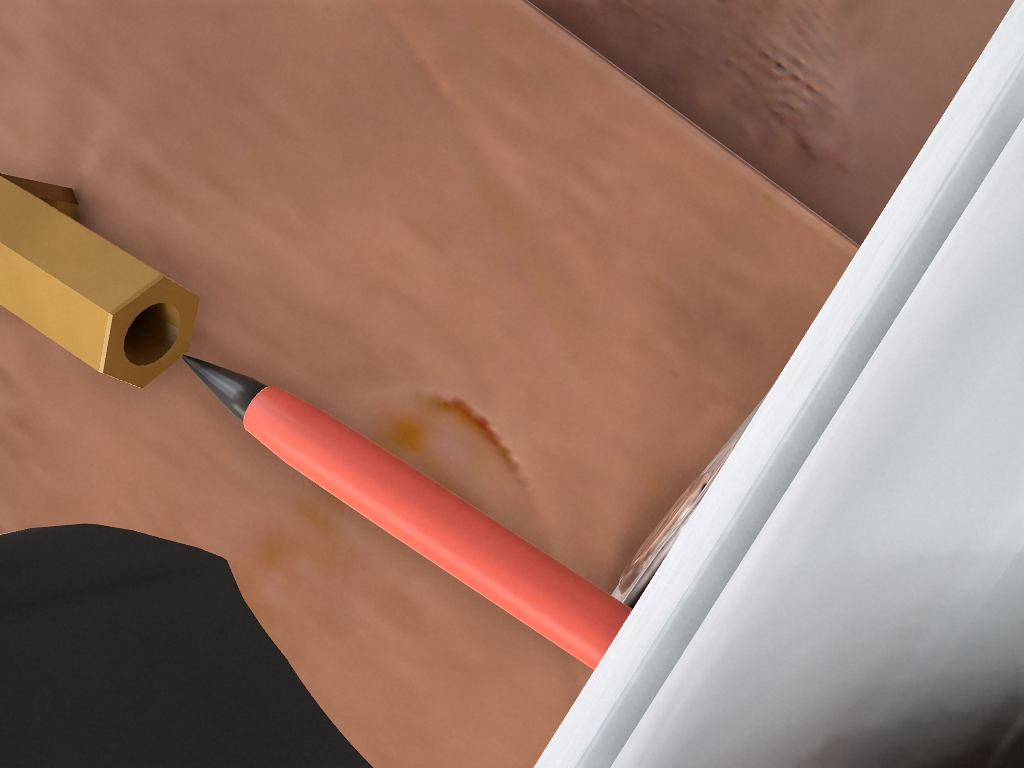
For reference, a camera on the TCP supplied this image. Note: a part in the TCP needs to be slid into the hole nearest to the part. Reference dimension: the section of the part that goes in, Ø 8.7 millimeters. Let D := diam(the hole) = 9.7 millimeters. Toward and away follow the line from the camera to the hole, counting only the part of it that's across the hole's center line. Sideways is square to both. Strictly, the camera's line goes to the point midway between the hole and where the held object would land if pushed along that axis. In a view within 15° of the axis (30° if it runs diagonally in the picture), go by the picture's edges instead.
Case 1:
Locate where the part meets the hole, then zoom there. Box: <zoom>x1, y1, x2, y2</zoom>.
<zoom>50, 210, 370, 530</zoom>
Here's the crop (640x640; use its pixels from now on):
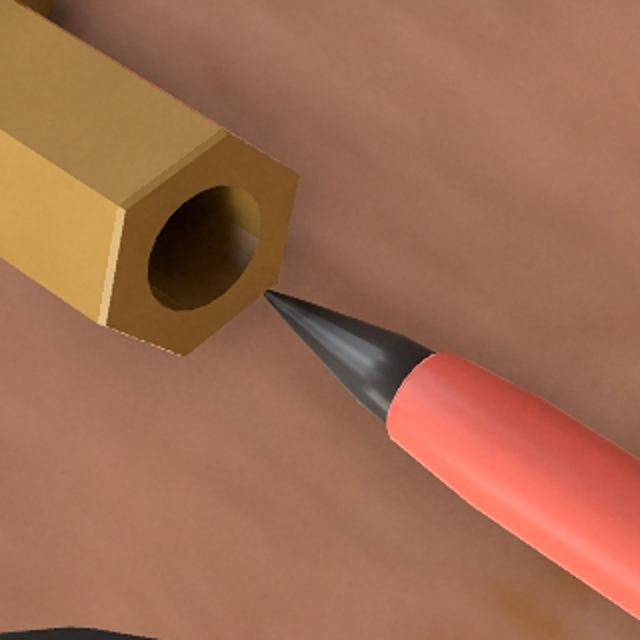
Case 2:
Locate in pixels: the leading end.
(266, 292)
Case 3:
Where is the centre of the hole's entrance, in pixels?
(205, 248)
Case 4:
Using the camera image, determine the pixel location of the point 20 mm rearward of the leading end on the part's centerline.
(491, 440)
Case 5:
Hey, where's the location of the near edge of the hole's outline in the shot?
(165, 222)
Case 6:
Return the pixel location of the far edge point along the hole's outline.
(243, 273)
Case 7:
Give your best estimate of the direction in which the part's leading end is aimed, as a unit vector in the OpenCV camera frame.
[-0.84, -0.52, 0.19]
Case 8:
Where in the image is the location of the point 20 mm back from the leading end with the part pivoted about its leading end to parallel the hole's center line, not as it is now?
(473, 426)
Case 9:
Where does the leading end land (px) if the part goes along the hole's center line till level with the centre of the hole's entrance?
(239, 275)
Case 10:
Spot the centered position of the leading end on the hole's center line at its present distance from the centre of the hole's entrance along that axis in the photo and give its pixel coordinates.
(232, 266)
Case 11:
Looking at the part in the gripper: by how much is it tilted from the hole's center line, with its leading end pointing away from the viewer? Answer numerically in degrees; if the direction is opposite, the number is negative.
-10
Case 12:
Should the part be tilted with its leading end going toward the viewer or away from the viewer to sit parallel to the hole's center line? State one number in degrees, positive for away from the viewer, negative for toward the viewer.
10
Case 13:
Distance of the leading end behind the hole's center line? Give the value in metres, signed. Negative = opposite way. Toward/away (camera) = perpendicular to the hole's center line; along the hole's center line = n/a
0.0047
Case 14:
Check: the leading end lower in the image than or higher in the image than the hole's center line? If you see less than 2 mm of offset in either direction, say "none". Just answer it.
none
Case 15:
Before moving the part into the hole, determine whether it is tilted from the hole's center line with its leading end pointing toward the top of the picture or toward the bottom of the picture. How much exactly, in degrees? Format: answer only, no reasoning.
0 degrees
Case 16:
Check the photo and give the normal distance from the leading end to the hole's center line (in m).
0.0047
